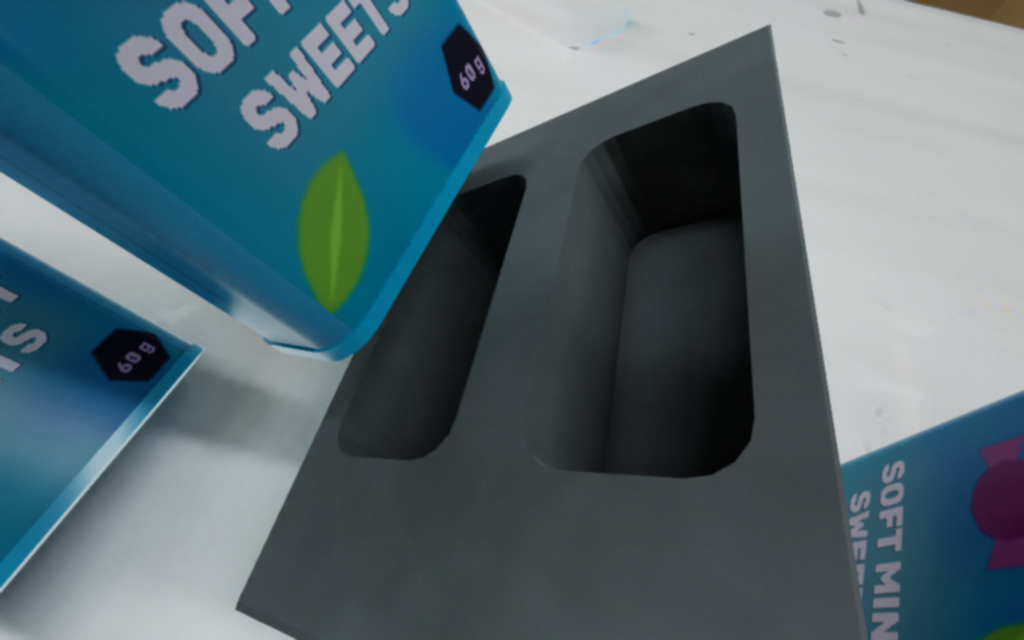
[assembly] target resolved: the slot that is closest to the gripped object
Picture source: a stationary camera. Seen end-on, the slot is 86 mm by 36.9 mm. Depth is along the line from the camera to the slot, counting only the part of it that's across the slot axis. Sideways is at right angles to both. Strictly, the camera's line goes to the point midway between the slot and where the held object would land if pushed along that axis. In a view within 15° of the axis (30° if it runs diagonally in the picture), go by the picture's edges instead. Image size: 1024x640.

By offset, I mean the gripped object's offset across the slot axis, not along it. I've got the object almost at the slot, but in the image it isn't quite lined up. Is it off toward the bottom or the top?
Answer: top
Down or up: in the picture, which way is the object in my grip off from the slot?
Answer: up
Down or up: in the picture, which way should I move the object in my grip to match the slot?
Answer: down
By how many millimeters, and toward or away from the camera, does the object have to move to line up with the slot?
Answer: 7.8 mm toward the camera.
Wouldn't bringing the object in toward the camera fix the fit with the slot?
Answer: Yes
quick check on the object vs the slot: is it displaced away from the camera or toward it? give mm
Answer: away from the camera, 7.8 mm
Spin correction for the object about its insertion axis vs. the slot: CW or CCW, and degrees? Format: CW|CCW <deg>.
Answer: CCW 10
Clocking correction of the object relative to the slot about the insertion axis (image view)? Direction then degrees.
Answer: CCW 10 deg
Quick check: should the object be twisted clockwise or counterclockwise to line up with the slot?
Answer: counterclockwise
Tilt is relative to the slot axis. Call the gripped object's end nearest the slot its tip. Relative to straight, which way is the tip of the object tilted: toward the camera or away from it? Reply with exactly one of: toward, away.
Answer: away
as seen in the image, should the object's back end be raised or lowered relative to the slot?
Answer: it should be lowered.
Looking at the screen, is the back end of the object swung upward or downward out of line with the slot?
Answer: upward
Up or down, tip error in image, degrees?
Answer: Down 2°
